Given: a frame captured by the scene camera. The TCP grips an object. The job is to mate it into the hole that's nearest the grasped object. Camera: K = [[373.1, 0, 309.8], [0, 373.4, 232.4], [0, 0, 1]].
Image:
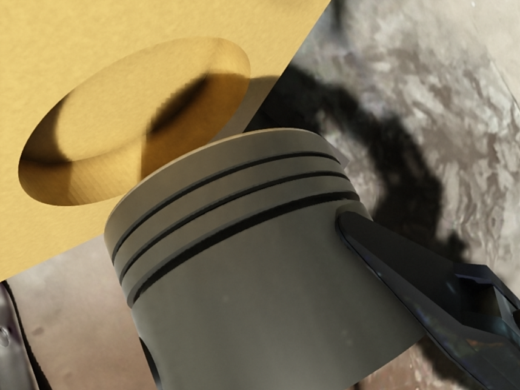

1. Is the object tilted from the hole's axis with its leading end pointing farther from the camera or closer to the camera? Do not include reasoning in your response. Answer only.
farther
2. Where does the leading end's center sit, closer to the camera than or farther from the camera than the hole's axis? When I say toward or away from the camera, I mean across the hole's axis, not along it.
farther
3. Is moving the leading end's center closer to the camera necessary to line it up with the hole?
yes
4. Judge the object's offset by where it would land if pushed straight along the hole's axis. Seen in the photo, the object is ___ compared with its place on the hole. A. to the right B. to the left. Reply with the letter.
A
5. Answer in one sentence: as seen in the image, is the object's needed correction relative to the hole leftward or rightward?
Its needed correction is leftward.
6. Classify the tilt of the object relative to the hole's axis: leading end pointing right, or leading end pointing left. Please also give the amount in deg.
right, 11 degrees
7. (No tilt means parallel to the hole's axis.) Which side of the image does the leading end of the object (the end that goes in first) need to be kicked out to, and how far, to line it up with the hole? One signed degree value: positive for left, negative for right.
11°
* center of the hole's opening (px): x=152, y=132
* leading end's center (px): x=228, y=202
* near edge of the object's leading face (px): x=198, y=145
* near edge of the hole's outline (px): x=99, y=70
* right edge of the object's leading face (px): x=330, y=155
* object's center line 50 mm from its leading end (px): x=313, y=382
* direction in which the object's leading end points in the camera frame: [-0.45, -0.86, 0.24]
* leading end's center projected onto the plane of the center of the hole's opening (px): x=169, y=125
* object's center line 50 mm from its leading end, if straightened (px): x=342, y=352
